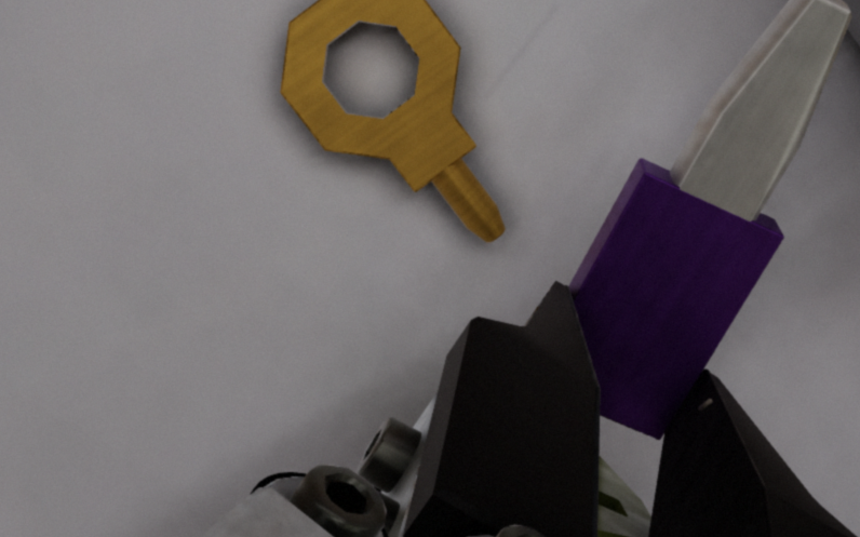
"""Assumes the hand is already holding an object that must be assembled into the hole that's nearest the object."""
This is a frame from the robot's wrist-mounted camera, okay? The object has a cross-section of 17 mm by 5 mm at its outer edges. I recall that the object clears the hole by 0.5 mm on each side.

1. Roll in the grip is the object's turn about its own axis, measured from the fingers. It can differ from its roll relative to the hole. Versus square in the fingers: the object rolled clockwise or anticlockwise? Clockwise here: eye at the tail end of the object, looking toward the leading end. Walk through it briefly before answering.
Across its leading end, its midline runs from (525, 374) to (657, 430)
Square in the fingers, that would run from (525, 371) to (658, 434)
So it's rolled about 6° anticlockwise
=> Anticlockwise
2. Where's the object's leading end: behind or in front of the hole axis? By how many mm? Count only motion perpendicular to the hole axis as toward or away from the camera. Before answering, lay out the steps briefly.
Leading end at (592, 403), hole at (552, 477)
Gap along the axis ≈ 8.8 mm
Pushed straight in, it lands at (558, 471)
Its miss has a component of 8.1 px away from the viewer
Scale that way ≈ 1.97 px/mm
Offset = 8.1 / 1.97 = 4.1 mm
=> Behind, 4.1 mm
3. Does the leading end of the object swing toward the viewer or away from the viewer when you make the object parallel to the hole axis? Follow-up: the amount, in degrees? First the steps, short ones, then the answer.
If it were straight, the object would be seen about 81° from end-on
It's seen about 66° from end-on
Its tail end leans 81 - 66 = 15° toward the viewer, so its leading end points away from the viewer
=> Toward, 15°
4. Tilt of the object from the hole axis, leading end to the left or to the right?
Left
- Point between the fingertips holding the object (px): (615, 352)
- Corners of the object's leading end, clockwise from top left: (524, 364), (654, 419), (660, 442), (526, 385)
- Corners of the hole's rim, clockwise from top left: (478, 437), (619, 500), (628, 517), (482, 452)
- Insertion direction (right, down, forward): [-0.43, 0.90, 0.08]
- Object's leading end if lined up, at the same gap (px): (586, 407)
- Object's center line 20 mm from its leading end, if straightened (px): (669, 245)
